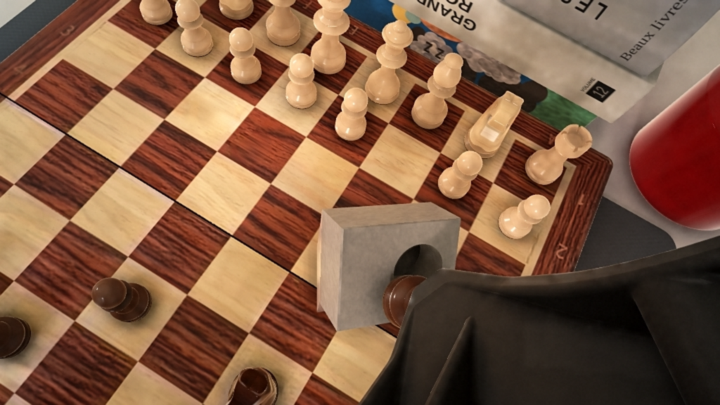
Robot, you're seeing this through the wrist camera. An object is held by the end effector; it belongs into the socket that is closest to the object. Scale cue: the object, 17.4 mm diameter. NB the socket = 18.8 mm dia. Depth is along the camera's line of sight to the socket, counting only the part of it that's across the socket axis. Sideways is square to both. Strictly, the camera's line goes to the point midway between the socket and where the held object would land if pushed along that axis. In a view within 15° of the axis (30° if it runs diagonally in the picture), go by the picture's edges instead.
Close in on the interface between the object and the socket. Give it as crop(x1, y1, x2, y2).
crop(300, 220, 470, 390)
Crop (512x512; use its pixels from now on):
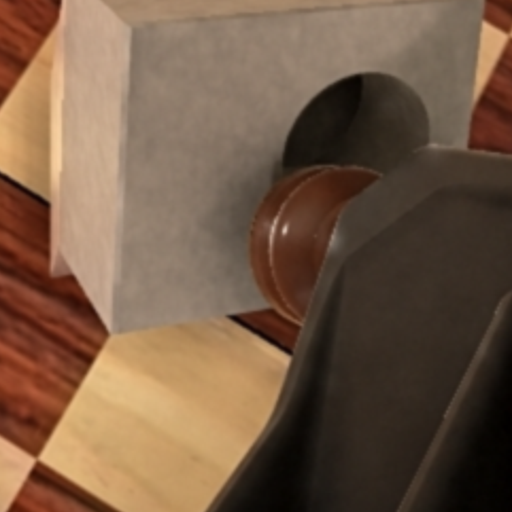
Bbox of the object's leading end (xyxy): [248, 165, 392, 327]
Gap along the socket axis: 6.3 mm
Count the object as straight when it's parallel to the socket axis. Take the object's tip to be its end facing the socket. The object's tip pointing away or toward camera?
away
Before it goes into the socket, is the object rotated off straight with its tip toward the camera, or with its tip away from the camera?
It's rotated with its tip away from the camera.
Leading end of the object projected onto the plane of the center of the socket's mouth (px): (296, 219)
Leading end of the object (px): (321, 245)
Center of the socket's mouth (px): (357, 150)
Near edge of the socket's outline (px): (308, 102)
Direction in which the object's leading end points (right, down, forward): [-0.33, 0.12, 0.93]
